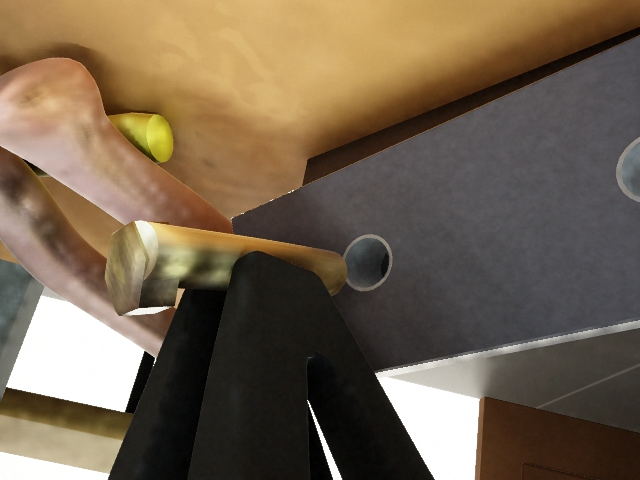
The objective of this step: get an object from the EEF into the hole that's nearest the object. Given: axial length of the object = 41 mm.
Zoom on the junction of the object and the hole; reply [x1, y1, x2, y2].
[170, 120, 440, 390]
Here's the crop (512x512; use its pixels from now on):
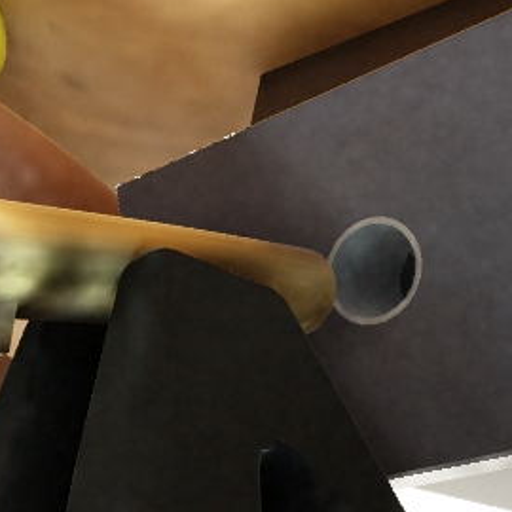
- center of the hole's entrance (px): (372, 270)
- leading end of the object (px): (303, 293)
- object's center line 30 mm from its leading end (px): (45, 265)
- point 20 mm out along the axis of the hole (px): (220, 255)
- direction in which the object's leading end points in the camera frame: [0.60, 0.10, 0.79]
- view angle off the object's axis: 37°
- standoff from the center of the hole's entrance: 9.2 mm
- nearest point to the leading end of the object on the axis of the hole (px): (307, 264)
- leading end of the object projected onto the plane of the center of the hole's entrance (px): (368, 298)
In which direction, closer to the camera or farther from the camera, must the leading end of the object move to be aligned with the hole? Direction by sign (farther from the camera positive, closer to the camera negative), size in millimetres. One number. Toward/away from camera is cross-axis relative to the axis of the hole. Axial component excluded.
-0.2
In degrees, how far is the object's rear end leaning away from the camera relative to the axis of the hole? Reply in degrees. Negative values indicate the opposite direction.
-4
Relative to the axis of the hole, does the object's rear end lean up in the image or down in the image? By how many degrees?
up, 1°
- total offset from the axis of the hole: 2.6 mm
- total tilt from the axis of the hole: 4°
